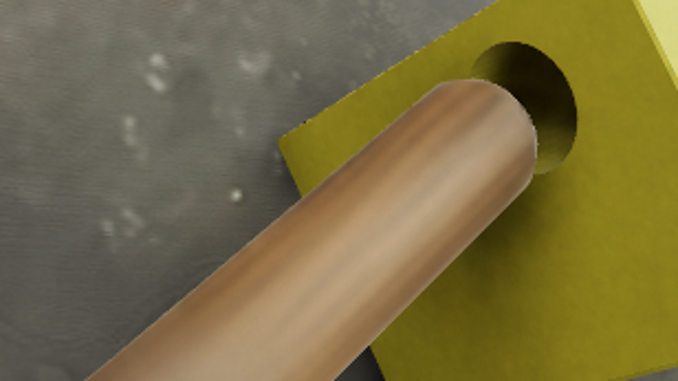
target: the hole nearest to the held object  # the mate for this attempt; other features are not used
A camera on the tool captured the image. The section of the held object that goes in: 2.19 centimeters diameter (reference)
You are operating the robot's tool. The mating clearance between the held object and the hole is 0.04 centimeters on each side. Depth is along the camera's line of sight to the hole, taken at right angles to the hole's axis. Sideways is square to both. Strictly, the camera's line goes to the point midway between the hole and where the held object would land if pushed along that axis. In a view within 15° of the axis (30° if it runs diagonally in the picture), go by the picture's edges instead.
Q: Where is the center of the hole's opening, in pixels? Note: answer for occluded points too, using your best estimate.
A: [519, 108]
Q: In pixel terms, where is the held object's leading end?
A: [495, 123]
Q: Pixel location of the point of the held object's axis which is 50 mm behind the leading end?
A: [281, 318]
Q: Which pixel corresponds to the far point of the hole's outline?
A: [472, 129]
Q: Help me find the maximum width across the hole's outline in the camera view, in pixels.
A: 137 px
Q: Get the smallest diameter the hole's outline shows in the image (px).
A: 106 px
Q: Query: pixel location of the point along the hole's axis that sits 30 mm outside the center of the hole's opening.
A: [397, 160]
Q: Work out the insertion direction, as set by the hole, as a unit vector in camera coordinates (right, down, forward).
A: [0.61, -0.21, 0.76]
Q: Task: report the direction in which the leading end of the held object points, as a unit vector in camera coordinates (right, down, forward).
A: [0.58, -0.48, 0.66]
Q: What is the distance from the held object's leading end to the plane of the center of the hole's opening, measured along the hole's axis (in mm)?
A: 3 mm
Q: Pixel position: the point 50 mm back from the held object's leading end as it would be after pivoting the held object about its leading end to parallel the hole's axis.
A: [262, 222]
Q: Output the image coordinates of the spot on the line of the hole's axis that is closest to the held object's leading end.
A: [507, 113]
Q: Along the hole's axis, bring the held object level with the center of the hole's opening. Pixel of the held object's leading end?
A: [506, 118]
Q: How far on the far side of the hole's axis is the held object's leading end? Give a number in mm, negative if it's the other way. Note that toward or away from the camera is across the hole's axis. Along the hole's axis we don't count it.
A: 3
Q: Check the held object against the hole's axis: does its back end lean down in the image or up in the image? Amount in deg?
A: down, 15°
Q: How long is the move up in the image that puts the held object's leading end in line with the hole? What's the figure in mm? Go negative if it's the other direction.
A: 1
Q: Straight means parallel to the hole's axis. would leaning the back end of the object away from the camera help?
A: no
